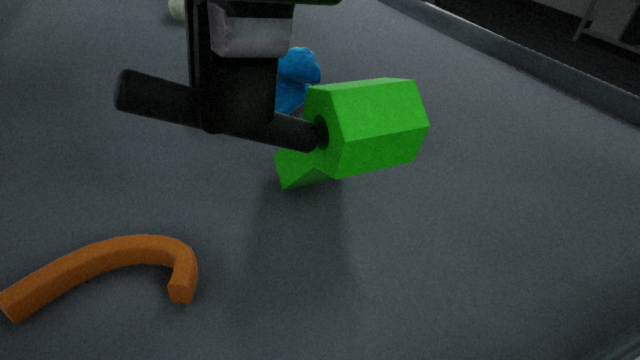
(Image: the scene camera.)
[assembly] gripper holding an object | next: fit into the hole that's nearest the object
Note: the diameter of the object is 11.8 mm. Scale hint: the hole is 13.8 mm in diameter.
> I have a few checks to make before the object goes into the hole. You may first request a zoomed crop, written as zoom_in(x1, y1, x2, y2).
zoom_in(240, 90, 350, 200)
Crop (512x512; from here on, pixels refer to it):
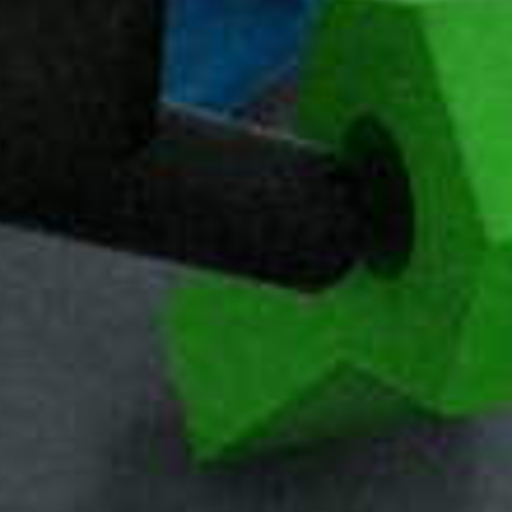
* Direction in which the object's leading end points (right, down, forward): [0.77, 0.13, 0.62]
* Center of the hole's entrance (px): (375, 197)
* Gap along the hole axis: 3 mm
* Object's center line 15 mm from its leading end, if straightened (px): (164, 257)
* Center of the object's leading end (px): (336, 226)
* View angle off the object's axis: 53.8°

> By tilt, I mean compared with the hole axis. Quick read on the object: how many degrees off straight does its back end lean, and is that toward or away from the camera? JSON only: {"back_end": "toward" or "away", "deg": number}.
{"back_end": "toward", "deg": 15.3}
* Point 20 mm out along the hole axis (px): (146, 237)
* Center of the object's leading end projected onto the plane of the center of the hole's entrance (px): (372, 220)

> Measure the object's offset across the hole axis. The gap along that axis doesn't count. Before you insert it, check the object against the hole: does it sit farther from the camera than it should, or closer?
Farther

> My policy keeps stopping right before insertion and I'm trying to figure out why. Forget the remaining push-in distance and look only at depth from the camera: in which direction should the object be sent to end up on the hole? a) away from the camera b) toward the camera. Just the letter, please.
b
